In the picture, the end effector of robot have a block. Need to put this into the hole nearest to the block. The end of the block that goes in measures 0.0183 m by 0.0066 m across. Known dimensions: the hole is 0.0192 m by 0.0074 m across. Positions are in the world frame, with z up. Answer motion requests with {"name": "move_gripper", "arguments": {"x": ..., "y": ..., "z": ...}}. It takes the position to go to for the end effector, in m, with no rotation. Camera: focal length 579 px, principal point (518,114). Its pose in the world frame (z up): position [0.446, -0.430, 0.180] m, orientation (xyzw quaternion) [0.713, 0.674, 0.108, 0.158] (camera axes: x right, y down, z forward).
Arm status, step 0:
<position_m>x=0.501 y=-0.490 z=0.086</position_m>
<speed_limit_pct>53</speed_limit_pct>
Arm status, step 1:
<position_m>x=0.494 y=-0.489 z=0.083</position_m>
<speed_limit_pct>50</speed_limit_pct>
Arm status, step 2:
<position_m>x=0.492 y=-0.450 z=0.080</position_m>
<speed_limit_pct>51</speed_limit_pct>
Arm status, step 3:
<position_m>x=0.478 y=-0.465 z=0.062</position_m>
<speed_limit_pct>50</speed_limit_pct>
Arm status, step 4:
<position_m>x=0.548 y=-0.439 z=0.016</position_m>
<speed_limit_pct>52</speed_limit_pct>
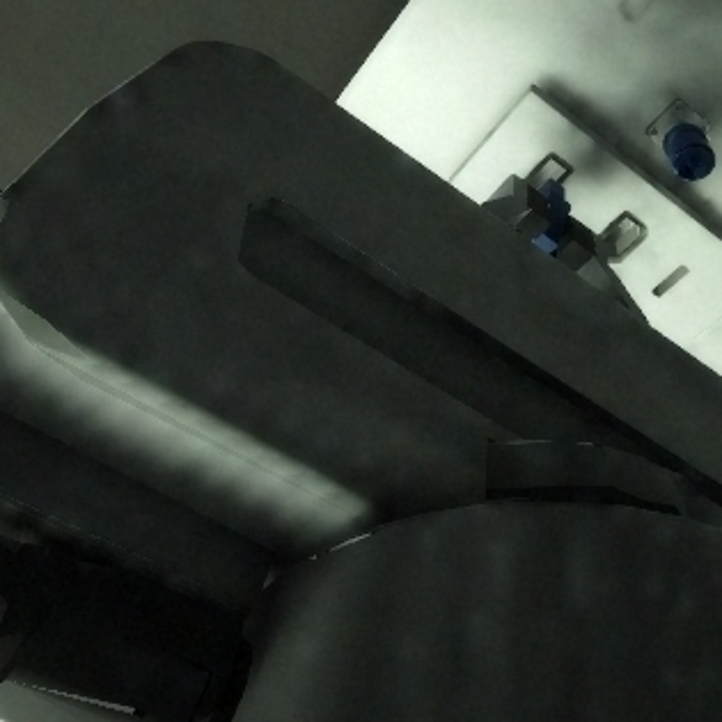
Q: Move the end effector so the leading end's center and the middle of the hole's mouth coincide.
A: {"name": "move_gripper", "arguments": {"x": 0.546, "y": -0.439, "z": 0.008}}

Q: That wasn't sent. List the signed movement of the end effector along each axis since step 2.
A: x=0.056 y=0.011 z=-0.064

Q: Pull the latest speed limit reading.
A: 52%
